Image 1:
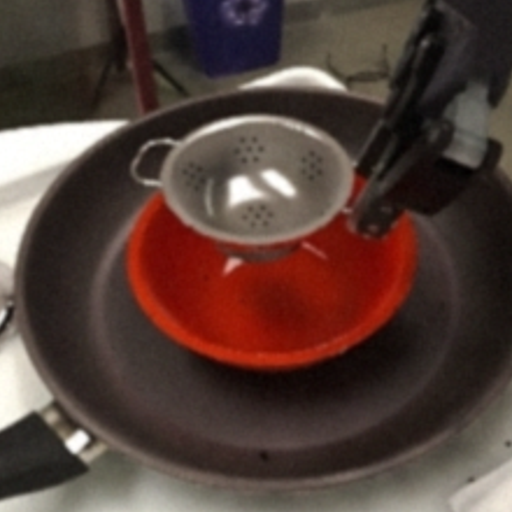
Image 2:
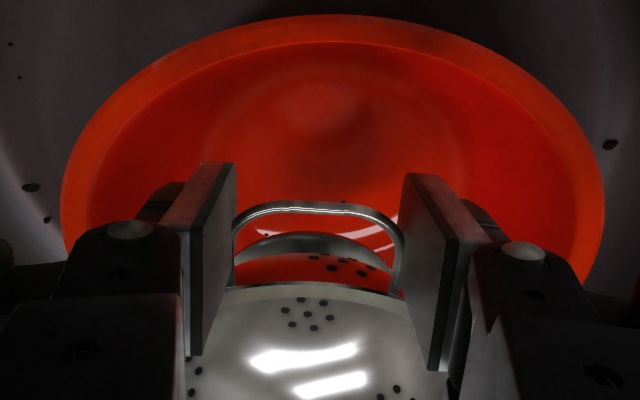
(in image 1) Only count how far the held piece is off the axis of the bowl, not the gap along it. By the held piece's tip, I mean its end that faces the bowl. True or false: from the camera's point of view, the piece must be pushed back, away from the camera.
False
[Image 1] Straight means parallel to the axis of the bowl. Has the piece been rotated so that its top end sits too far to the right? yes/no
yes
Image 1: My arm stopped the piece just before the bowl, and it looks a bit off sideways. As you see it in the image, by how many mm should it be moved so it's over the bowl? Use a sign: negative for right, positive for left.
-7 mm
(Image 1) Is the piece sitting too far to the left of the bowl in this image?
Yes
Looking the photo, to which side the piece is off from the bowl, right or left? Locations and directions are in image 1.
Left
